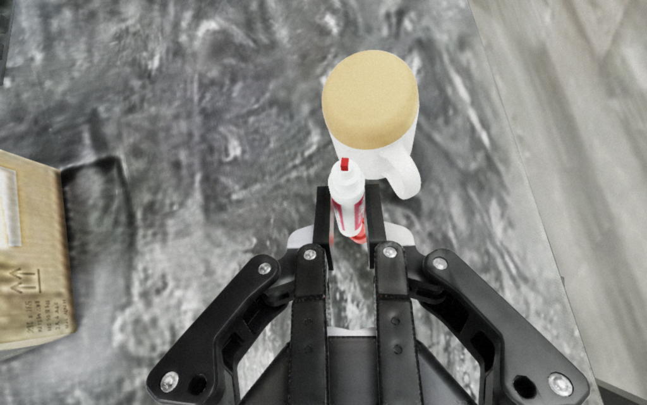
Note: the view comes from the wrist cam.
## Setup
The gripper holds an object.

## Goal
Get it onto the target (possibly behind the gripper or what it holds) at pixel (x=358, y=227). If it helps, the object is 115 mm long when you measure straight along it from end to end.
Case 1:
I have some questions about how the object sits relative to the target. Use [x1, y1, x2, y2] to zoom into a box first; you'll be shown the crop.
[300, 180, 400, 280]
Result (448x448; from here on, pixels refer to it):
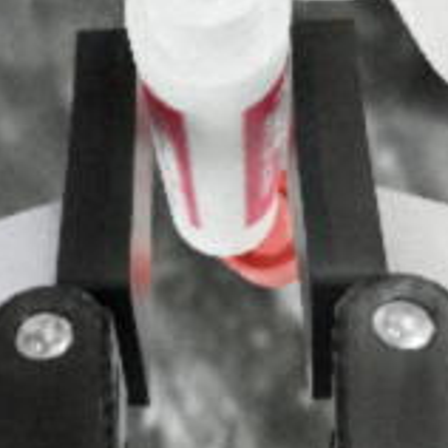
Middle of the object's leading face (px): [224, 206]
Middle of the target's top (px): [260, 215]
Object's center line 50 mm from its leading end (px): [216, 121]
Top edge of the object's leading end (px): [223, 155]
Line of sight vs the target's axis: 11°
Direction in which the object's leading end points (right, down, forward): [0.10, 0.29, 0.95]
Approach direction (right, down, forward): [0.19, 0.24, 0.95]

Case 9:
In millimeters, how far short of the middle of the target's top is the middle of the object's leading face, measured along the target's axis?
Unclear from nearly end-on: roughly 0 to 6 mm. A side view would settle it.
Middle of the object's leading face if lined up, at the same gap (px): [259, 214]
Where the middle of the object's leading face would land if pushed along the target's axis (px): [224, 207]

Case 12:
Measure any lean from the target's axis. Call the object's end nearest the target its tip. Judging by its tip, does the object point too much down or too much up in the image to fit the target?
down

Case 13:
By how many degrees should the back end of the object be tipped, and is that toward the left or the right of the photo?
5°, toward the left.

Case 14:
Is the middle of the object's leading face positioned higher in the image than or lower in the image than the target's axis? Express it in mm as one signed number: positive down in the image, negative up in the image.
-1.5

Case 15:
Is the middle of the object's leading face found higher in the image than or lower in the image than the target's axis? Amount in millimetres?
Higher, 1.5 mm
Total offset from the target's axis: 5.9 mm
